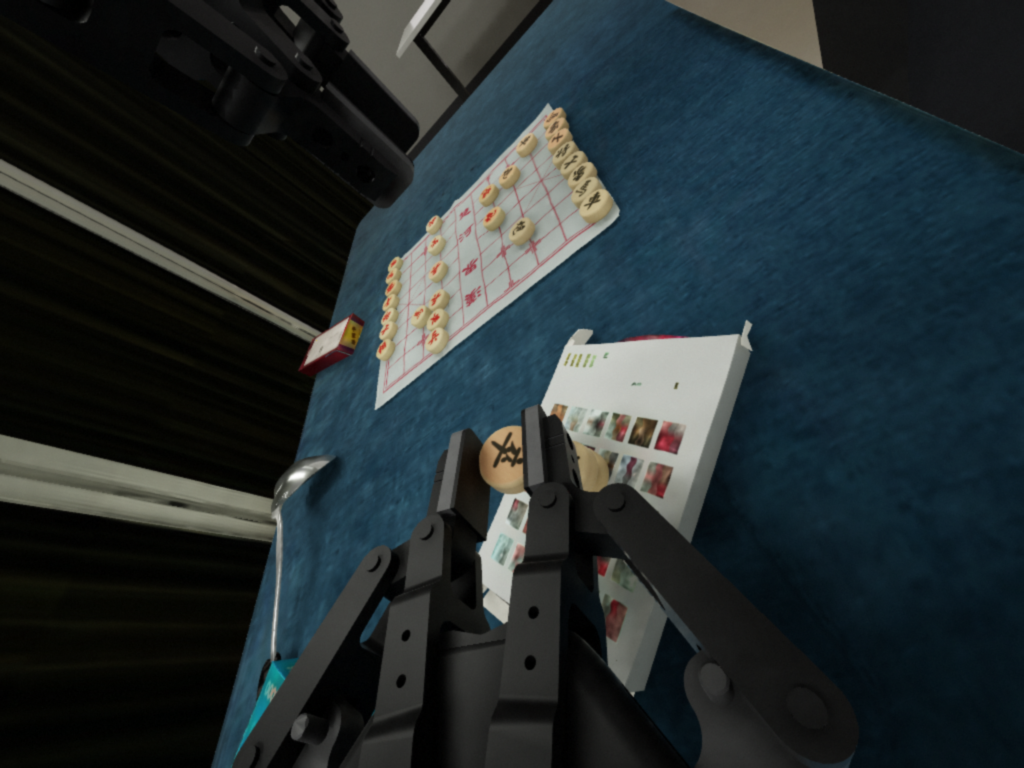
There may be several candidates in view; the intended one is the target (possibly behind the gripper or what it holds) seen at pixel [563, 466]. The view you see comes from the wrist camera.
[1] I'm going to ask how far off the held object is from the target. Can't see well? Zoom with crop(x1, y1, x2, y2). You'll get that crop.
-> crop(450, 390, 600, 540)
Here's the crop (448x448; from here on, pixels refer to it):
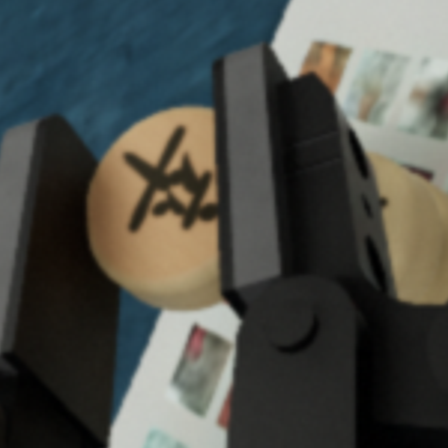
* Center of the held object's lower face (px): [199, 220]
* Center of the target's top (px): [338, 227]
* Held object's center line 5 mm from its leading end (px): [183, 206]
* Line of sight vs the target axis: 39 degrees
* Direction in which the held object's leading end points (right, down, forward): [0.42, 0.53, 0.74]

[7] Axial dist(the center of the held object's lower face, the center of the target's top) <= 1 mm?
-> No
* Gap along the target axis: 29.5 mm
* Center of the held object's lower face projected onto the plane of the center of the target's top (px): [326, 279]
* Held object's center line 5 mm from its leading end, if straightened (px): [174, 209]

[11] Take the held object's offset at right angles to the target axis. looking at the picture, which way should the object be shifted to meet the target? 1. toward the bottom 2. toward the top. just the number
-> 2

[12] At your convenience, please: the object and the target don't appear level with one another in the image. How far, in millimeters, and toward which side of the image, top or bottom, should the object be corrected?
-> Toward the top, 7.8 mm

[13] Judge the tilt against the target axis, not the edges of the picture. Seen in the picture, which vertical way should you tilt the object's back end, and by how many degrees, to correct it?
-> Down, 10°

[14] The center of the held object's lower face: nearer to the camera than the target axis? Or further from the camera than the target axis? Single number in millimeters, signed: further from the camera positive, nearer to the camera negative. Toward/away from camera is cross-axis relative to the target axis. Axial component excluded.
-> -2.0

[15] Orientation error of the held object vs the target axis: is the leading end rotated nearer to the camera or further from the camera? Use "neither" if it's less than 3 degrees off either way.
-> Further
